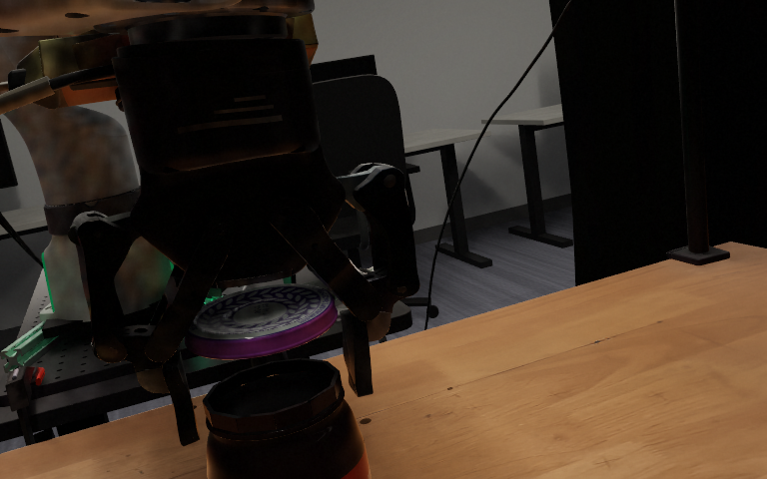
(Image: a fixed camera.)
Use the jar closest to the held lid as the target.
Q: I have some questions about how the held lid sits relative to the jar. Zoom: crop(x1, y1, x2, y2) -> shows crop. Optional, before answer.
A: crop(120, 189, 410, 479)
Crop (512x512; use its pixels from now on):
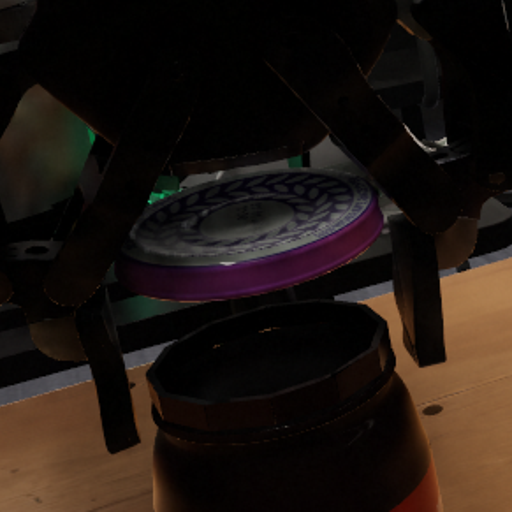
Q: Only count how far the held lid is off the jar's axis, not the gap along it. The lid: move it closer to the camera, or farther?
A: Closer
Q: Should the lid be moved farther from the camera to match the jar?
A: No
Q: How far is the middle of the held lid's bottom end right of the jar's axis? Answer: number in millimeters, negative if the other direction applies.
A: 1.2
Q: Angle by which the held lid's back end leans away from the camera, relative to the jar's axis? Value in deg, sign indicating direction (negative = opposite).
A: -3
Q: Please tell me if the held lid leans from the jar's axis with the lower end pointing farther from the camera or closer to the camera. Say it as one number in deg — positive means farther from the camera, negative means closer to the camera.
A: 3
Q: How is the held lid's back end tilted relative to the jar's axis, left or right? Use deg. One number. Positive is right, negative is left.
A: 1
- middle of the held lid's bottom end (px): (251, 242)
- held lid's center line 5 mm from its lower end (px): (247, 224)
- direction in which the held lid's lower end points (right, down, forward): [0.13, 0.95, 0.27]
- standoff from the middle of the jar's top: 25.7 mm
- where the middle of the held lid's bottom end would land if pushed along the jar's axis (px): (270, 338)
